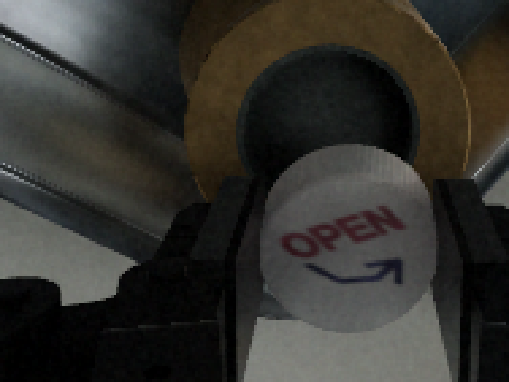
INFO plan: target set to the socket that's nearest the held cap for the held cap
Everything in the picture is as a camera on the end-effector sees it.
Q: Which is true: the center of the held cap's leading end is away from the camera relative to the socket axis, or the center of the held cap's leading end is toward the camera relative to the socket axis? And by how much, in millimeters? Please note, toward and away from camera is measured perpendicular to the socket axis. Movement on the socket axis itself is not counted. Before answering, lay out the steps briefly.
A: Leading end at (348, 222), socket at (328, 133)
Gap along the axis ≈ 12.8 mm
Pushed straight in, it lands at (347, 197)
Its miss has a component of 64.0 px away from the camera
Scale that way ≈ 4.78 px/mm
Offset = 64.0 / 4.78 = 13.4 mm
Answer: 13.4 mm away
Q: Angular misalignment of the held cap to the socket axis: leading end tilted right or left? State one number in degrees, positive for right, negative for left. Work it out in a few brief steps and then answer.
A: Leading end at (348, 222)
10 mm back along its center line: (347, 249)
If it were straight, that would be at (348, 244)
The difference has a component of 0.9 px left
At about 5.68 px/mm, that's 0.9 / 5.68 = 0.2 mm
Its tail end leans asin(0.2 / 10) = 1° that way, so its leading end points right
Answer: 1
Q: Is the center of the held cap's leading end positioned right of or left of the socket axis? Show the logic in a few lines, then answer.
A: Leading end at (348, 222), socket at (328, 133)
Gap along the axis ≈ 12.8 mm
Pushed straight in, it lands at (347, 197)
Its miss has a component of 20.6 px right
Scale that way ≈ 4.98 px/mm
Offset = 20.6 / 4.98 = 4.1 mm
Answer: right
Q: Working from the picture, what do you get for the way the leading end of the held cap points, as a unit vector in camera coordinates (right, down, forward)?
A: [0.01, -0.25, 0.97]
